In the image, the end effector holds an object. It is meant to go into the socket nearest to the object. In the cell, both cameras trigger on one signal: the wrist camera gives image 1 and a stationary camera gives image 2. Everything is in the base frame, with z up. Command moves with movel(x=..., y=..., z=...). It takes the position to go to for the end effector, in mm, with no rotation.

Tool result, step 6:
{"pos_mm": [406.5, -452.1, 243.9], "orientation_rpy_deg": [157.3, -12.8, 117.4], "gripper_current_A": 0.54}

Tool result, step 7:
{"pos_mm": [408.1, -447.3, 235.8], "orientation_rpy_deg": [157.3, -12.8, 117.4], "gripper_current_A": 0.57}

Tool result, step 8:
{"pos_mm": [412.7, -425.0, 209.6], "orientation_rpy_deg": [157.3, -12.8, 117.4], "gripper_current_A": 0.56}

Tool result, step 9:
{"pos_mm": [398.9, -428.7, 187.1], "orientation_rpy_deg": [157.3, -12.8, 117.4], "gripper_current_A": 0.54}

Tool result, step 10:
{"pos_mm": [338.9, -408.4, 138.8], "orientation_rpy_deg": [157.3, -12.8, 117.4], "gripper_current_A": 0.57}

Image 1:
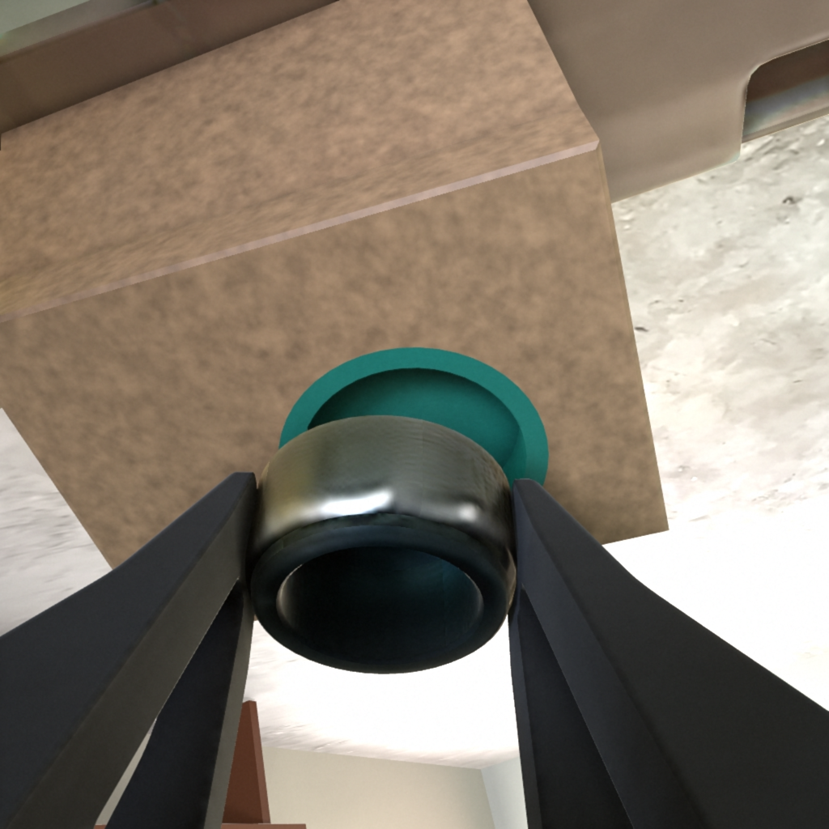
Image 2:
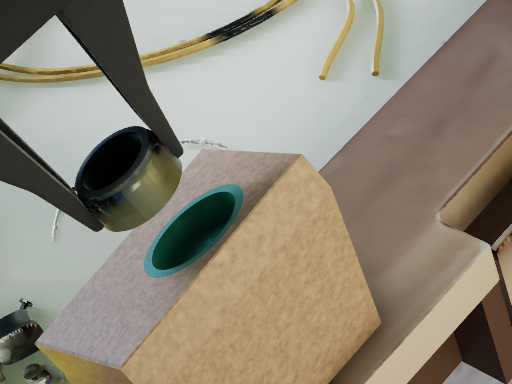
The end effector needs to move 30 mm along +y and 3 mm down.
movel(x=338.9, y=-378.4, z=135.8)
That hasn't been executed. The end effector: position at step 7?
[408.1, -447.3, 235.8]
